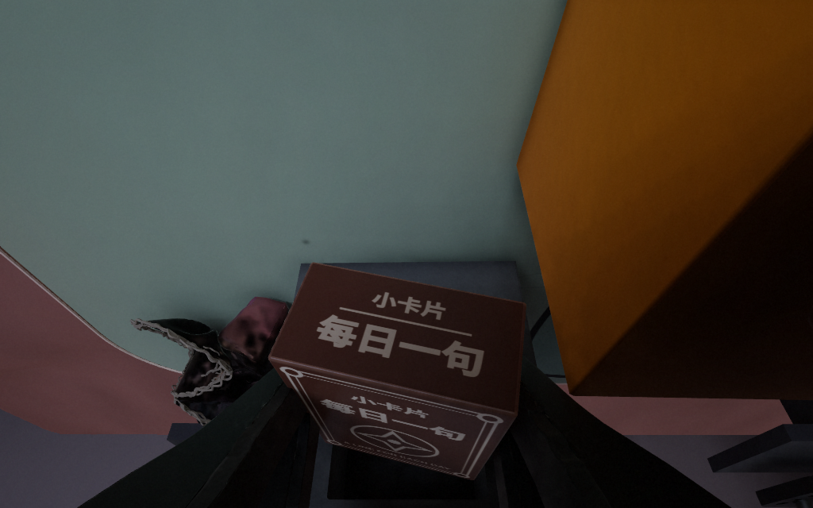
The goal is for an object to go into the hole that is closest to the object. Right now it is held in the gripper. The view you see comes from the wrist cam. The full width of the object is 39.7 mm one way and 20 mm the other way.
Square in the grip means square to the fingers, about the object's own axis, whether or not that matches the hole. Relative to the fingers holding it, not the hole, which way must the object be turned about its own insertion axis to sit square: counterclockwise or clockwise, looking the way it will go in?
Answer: Counterclockwise

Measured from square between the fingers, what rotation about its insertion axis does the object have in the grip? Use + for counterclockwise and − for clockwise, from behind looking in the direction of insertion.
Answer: -14°

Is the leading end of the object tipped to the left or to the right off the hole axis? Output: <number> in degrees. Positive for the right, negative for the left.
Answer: -1

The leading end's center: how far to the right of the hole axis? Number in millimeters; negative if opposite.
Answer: 0

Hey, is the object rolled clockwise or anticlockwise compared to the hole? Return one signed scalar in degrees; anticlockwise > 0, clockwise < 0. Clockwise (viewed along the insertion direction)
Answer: -13

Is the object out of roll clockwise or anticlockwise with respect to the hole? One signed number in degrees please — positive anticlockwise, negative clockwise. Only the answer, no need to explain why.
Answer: -13

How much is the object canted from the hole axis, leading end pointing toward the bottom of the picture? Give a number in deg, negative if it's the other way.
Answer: -2

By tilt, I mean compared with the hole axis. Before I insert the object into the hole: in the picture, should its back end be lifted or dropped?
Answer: Lifted

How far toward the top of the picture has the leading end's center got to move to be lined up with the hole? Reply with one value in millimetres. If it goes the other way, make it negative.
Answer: -5

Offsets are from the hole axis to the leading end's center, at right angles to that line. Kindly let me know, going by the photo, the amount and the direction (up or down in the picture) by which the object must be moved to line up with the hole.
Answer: Down, 5 mm
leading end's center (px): (406, 422)
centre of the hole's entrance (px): (407, 452)
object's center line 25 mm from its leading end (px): (404, 390)
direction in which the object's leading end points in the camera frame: [0.01, 0.60, 0.80]

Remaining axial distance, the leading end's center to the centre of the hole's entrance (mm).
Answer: Hard to tell when looking along the axis: about 1 to 16 mm. A look from the side would settle it.
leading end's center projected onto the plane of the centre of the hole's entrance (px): (407, 435)
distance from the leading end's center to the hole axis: 5 mm
